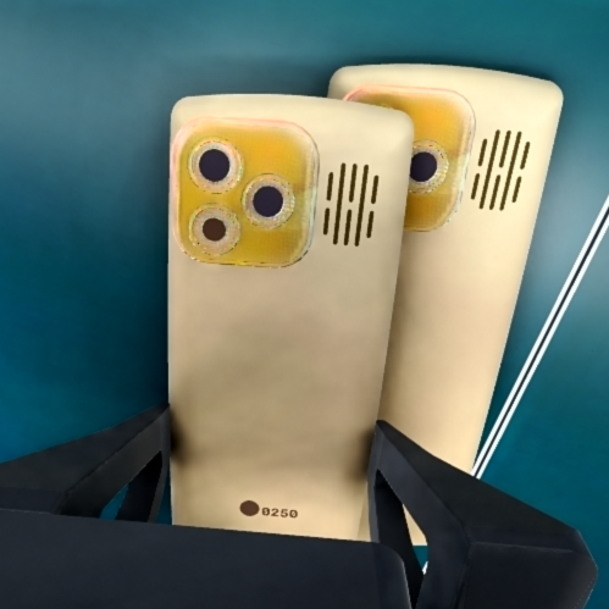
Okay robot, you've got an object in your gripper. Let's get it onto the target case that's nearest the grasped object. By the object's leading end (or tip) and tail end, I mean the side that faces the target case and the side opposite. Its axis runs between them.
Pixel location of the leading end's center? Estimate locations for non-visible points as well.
(274, 381)
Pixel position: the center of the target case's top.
(402, 357)
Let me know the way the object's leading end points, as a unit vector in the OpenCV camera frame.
[0.06, -0.48, 0.88]
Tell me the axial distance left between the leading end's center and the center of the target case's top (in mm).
3.4 mm
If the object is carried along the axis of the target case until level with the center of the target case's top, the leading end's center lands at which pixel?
(274, 375)
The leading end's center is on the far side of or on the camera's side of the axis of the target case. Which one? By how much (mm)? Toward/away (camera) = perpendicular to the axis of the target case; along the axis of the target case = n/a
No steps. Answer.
far side, 0.5 mm
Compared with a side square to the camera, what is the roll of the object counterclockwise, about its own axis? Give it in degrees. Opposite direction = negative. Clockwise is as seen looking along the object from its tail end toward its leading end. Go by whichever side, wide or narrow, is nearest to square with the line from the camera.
+2
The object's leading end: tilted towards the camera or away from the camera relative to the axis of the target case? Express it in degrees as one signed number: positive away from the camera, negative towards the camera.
+1
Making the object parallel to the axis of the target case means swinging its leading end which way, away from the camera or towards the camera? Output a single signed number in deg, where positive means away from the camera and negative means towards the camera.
-1
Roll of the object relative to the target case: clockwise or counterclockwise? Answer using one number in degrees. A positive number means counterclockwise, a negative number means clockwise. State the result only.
-1
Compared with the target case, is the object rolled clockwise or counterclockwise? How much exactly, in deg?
clockwise, 1°
